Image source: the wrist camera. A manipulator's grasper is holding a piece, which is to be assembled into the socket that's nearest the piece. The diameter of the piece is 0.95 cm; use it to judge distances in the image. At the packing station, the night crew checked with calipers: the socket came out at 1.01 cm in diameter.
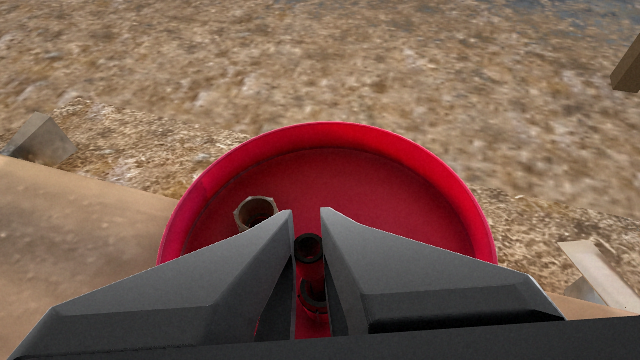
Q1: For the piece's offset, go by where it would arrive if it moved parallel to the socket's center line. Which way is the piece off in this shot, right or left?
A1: It's off to the left.
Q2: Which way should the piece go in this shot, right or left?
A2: It should go right.
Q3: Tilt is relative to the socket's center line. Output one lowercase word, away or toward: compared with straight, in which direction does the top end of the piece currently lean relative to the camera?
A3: toward
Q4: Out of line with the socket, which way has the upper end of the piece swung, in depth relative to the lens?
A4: Toward the lens
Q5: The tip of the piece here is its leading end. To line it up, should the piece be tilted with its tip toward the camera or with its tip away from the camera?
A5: Tilt it 3° with its tip toward the camera.
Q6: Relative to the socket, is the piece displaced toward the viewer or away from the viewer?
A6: Away from the viewer
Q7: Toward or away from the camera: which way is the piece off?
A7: Away from the camera
